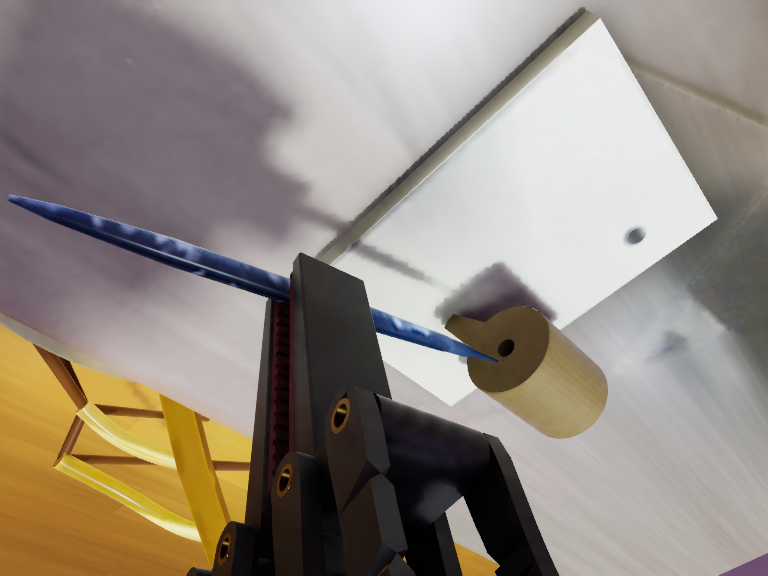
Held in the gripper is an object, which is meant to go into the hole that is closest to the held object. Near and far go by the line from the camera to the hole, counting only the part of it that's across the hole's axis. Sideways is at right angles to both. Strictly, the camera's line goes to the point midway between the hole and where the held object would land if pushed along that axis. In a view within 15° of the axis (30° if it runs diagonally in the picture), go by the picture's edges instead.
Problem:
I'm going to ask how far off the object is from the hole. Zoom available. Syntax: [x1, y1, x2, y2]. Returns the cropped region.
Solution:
[440, 320, 540, 420]
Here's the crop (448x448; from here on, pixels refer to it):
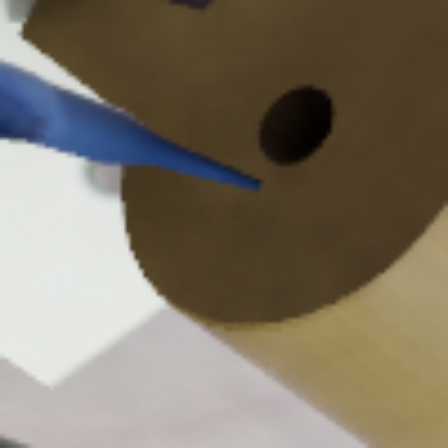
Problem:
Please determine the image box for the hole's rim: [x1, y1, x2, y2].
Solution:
[258, 86, 333, 164]
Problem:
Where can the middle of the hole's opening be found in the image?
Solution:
[295, 125]
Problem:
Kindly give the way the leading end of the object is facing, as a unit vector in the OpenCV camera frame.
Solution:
[0.80, 0.30, 0.52]
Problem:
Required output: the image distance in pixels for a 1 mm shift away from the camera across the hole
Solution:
8.5
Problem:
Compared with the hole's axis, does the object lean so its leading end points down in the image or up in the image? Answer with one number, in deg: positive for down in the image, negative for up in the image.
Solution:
-14
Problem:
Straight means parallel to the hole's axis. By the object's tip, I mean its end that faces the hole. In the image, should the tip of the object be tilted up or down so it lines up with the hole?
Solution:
down
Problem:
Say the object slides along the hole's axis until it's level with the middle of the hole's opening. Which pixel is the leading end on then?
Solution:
[272, 197]
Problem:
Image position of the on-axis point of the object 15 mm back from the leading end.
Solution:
[128, 142]
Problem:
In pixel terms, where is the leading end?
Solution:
[257, 185]
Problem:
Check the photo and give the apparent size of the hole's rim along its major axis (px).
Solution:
87
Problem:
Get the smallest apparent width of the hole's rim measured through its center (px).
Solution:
63
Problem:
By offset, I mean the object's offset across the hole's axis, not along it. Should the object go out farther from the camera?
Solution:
Yes
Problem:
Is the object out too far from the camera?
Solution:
No
